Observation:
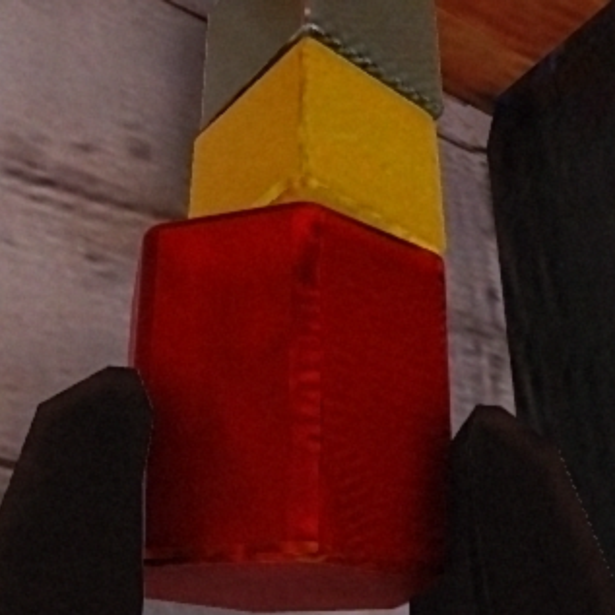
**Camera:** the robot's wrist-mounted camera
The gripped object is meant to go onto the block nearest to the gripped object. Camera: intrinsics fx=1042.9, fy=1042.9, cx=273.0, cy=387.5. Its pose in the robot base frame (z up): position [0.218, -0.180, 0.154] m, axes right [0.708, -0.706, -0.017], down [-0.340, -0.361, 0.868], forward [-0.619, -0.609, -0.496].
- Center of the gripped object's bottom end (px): [283, 277]
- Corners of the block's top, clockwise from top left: [184, 275], [301, 179], [446, 257], [322, 337]
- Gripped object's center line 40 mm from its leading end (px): [276, 583]
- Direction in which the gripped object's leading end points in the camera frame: [0.02, -0.94, 0.34]
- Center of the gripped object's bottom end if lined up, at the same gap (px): [313, 350]
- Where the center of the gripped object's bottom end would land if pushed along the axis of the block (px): [284, 188]

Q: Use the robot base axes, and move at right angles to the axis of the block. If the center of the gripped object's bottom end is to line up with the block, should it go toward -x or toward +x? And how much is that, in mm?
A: -x, 9.5 mm

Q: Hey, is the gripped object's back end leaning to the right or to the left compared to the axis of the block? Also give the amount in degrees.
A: Left, 0.5°

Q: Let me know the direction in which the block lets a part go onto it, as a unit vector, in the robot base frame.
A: [0.00, 0.00, -1.00]

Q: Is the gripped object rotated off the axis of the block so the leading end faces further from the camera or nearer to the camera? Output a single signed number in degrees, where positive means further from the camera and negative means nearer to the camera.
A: -9.9

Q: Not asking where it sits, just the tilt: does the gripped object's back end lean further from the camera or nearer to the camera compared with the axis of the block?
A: Further

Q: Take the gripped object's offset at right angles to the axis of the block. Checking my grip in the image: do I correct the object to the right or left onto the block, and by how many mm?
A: Right, 4.2 mm

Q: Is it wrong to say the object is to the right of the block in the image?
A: Yes

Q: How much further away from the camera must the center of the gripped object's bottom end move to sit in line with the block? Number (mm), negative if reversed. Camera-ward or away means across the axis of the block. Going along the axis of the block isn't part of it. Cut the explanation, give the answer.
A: 18.1

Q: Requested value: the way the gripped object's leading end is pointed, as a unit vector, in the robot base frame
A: [0.13, 0.12, -0.99]
